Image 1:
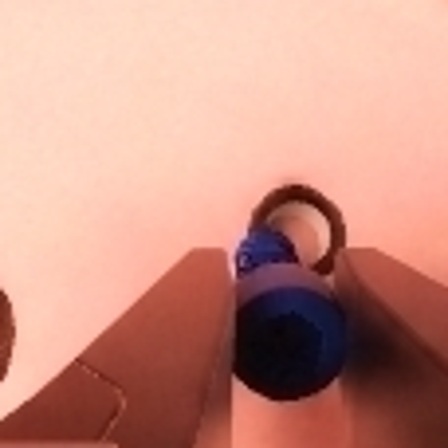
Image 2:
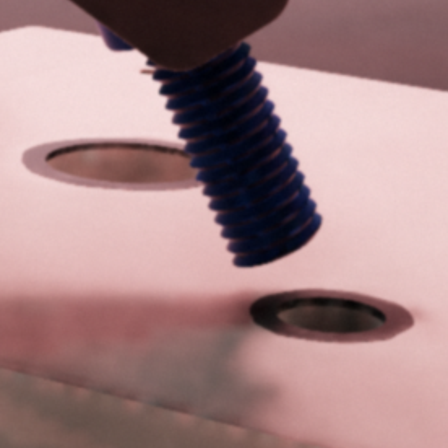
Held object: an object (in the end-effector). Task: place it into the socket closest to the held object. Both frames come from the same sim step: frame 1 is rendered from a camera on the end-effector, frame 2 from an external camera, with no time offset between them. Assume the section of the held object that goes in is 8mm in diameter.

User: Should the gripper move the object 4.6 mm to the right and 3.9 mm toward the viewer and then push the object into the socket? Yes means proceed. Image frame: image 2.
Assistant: No. Tilt the object's top 26° to the right and 5° away from the viewer, pivoting on its leading end. Then make that move, and slide it straight in.
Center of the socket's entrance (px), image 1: [297, 234]
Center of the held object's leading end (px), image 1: [265, 258]
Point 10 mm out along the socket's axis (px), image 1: [306, 221]
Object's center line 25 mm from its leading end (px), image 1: [285, 334]
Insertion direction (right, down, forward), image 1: [0.01, 0.20, 0.98]
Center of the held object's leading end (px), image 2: [278, 243]
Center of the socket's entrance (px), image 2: [330, 314]
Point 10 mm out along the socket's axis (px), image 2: [340, 192]
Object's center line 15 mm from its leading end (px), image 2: [207, 76]
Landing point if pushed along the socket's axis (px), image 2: [275, 295]
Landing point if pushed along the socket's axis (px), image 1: [262, 263]
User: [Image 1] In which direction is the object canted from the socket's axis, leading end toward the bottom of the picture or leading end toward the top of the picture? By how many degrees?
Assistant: Up, 26°
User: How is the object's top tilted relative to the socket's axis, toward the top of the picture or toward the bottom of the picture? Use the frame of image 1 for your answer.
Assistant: Down
